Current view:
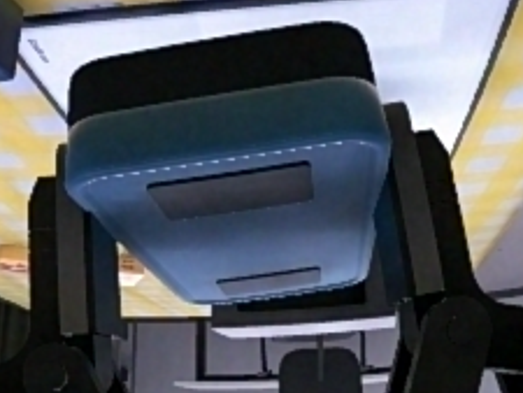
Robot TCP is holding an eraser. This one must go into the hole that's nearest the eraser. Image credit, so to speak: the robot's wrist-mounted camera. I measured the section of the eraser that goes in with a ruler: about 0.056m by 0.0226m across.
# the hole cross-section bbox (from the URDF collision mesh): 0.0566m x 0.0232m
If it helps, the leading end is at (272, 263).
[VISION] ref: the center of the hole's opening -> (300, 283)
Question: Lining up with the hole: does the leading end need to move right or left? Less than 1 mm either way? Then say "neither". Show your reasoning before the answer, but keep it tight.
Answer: Leading end at (272, 263), hole at (300, 283)
Gap along the axis ≈ 87.3 mm
Pushed straight in, it lands at (306, 304)
Its miss has a component of 5.0 px right
Scale that way ≈ 2.3 px/mm
Offset = 5.0 / 2.3 = 2.2 mm
Answer: Left

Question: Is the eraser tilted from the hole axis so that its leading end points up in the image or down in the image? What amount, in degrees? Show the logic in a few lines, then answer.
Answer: Leading end at (272, 263)
50 mm back along its center line: (255, 214)
If it were straight, that would be at (237, 221)
The difference has a component of 6.1 px up in the image
At about 3.9 px/mm, that's 6.1 / 3.9 = 1.6 mm
Its rear end leans asin(1.6 / 50) = 2° that way, so its leading end points down in the image
Answer: 2° down

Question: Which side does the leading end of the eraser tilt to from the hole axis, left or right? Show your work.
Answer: Leading end at (272, 263)
50 mm back along its center line: (255, 214)
If it were straight, that would be at (237, 221)
The difference has a component of 17.3 px right
At about 4.04 px/mm, that's 17.3 / 4.04 = 4.3 mm
Its rear end leans asin(4.3 / 50) = 5° that way, so its leading end points left
Answer: Left

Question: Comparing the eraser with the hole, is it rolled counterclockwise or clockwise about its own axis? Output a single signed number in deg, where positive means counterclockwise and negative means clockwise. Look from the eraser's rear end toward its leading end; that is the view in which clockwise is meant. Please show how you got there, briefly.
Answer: Across its leading end, its midline runs from (200, 272) to (344, 252)
Matched to the hole, that would run from (200, 266) to (345, 258)
So it's rolled about 5° counterclockwise
Answer: 5

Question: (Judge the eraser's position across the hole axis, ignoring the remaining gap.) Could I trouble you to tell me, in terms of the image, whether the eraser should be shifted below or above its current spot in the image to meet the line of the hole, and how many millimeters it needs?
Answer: Above, 9.5 mm

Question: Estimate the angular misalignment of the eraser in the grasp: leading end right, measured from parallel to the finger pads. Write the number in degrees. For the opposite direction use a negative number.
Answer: 4

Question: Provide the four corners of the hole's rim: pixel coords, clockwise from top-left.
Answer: (236, 262), (363, 251), (366, 303), (236, 312)

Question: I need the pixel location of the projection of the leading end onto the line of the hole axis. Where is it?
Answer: (264, 234)
